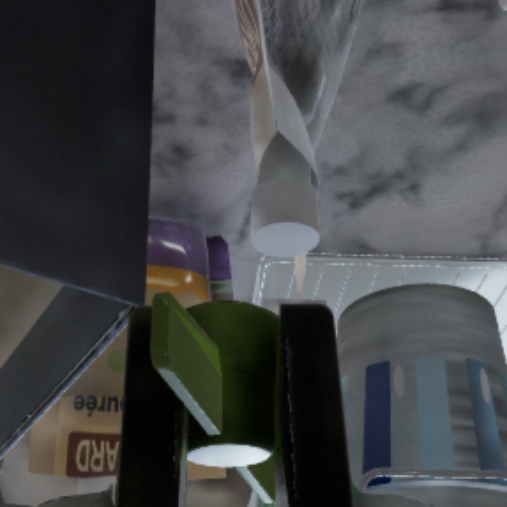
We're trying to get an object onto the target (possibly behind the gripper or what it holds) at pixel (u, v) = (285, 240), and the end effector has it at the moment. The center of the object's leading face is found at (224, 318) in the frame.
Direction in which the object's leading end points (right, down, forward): [0.01, -0.93, 0.36]
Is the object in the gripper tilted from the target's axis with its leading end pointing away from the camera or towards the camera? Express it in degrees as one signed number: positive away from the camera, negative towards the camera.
-2
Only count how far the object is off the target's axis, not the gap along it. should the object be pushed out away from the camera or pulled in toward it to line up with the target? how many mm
pulled in toward the camera, 3.5 mm
